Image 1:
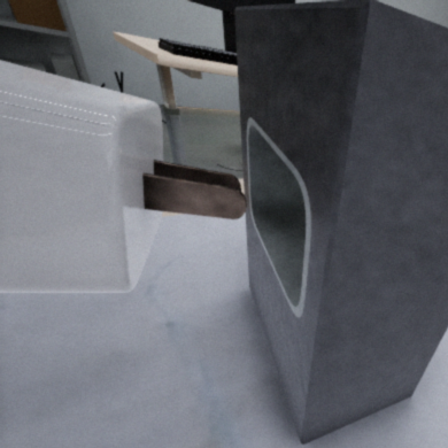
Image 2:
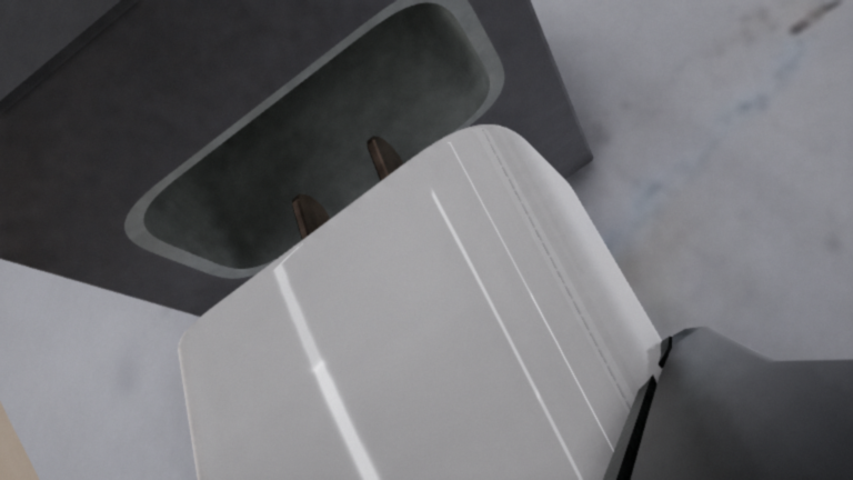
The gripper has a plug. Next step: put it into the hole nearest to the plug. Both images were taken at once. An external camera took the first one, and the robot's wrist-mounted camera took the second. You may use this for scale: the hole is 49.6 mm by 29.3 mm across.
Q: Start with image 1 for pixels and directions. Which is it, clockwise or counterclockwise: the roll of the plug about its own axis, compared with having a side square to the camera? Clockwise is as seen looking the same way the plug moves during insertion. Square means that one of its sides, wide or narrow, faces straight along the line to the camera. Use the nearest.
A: clockwise
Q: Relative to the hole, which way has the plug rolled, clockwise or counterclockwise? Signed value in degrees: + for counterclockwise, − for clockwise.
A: 8
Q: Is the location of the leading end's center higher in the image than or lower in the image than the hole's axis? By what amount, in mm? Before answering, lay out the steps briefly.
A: Leading end at [243, 197], hole at [270, 208]
Gap along the axis ≈ 6.2 mm
Pushed straight in, it lands at [271, 196]
Its miss has a component of 11.6 px up in the image
Scale that way ≈ 4.33 px/mm
Offset = 11.6 / 4.33 = 2.7 mm
Answer: 2.7 mm higher
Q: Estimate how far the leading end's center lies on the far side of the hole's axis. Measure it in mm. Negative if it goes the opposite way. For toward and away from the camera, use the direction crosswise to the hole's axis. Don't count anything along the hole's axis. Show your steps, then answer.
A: Image 1: leading end at [243, 197], hole at [270, 208]
Image 2: leading end at [342, 170], hole at [328, 154]
Let g be the gap along the axis, d the offset away from image 1's camera, and s the offset downward in image 1
s ≈ -2.7 mm
In image 1 it looks 5.4 mm out along the axis: 0.98 g + 0.22 d = 5.4
In image 2 it looks 0.6 mm across the axis (right is positive): -0.78 d + 0.62 s = 0.6
Solving: g = 6.2 mm, d = -2.9 mm
Answer: -2.9
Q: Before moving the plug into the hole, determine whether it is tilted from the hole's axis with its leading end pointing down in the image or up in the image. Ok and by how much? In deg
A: 10° down
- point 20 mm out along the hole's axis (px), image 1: [172, 211]
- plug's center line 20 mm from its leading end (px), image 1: [129, 179]
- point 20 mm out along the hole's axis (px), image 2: [391, 266]
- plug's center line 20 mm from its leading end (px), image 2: [386, 294]
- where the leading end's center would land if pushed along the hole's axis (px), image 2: [323, 136]
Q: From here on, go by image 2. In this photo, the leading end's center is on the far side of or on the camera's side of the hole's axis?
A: camera's side
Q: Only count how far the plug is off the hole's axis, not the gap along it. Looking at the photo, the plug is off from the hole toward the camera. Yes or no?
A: Yes
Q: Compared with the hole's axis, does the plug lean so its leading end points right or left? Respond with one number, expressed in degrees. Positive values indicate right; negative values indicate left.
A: 7
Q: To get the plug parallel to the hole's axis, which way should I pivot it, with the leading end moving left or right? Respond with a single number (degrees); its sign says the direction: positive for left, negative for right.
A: 7
